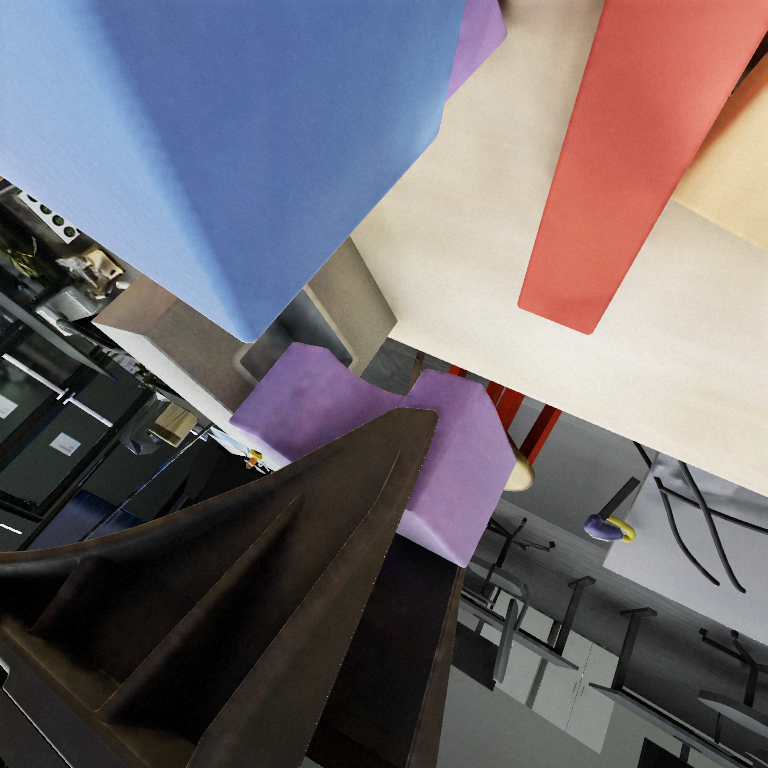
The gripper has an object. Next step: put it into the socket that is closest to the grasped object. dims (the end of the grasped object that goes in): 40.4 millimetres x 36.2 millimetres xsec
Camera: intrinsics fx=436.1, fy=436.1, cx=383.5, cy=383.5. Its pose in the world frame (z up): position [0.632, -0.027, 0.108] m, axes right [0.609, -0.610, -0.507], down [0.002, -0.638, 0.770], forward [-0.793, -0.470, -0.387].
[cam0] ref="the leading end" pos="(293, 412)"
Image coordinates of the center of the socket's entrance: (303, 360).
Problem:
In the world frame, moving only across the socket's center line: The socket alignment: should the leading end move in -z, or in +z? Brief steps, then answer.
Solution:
Move down in the image ≈ -19.9 mm, along [-0.12, -0.42, 0.90]
Move away from the camera ≈ 4.5 mm, along [-0.25, -0.87, -0.44]
z: -19.9 × 0.9 + 4.5 × -0.44 = -19.9 mm
Answer: -z
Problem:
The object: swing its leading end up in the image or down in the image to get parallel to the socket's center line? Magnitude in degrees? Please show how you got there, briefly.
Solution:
Leading end at (293, 412)
50 mm back along its center line: (398, 451)
If it were straight, that would be at (398, 449)
The difference has a component of 2.0 px down in the image
At about 3.4 px/mm, that's 2.0 / 3.4 = 0.6 mm
Its back end leans asin(0.6 / 50) = 1° that way, so its leading end points up in the image
Answer: down, 1°
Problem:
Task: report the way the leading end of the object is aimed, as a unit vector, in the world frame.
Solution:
[-0.96, 0.29, -0.01]
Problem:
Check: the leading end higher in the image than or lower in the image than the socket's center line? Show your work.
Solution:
Leading end at (293, 412), socket at (303, 360)
Gap along the axis ≈ 8.3 mm
Pushed straight in, it lands at (279, 407)
Its miss has a component of 51.6 px down in the image
Scale that way ≈ 2.6 px/mm
Offset = 51.6 / 2.6 = 19.8 mm
Answer: lower
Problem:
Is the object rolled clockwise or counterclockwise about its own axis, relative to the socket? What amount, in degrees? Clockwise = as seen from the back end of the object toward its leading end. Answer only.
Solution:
0°
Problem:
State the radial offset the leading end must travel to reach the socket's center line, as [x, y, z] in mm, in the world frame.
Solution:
[1.3, 4.4, -19.8]
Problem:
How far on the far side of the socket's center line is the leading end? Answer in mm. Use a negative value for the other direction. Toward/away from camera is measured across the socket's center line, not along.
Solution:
-4.5
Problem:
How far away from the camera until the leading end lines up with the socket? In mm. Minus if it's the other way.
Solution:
4.5
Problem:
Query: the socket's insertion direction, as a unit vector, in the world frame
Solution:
[-0.96, 0.27, 0.00]
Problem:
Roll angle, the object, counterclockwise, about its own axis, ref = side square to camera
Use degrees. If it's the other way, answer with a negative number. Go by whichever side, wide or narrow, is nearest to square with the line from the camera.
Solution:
-20
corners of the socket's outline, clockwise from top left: (302, 287), (353, 359), (304, 428), (238, 361)
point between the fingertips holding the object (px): (442, 454)
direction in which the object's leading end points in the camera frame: [-0.76, -0.19, 0.63]
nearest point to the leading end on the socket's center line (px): (317, 363)
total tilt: 1°
